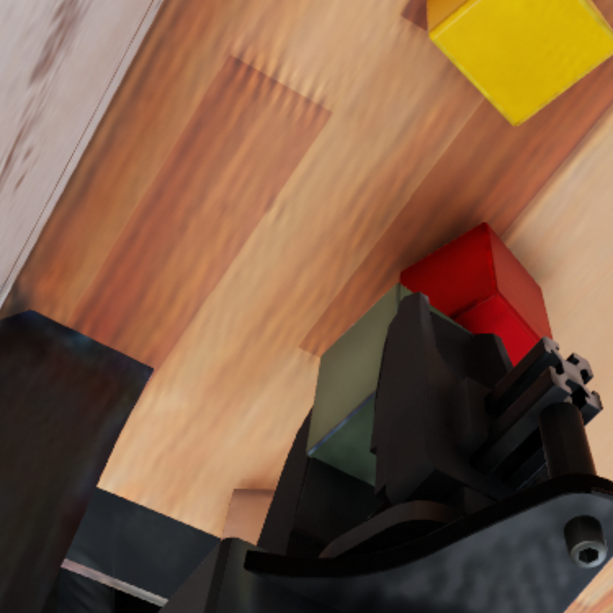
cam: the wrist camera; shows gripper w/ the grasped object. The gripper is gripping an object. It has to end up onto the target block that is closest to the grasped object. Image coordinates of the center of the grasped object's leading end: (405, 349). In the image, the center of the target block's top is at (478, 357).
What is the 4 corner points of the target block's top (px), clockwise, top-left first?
(394, 348), (496, 290), (561, 366), (462, 418)

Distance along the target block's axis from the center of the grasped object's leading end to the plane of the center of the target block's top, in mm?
3.9 mm

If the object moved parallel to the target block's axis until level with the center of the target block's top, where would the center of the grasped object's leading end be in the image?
(405, 337)

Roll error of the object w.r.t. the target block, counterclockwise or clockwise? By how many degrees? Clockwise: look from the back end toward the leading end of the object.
13° counterclockwise

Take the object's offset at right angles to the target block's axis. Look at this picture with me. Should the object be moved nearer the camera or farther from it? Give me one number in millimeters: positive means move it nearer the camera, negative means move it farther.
-7.2 mm

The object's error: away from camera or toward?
Toward the camera.

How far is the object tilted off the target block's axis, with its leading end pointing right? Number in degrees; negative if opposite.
-1

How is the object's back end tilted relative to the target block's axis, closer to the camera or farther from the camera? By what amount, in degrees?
1° closer
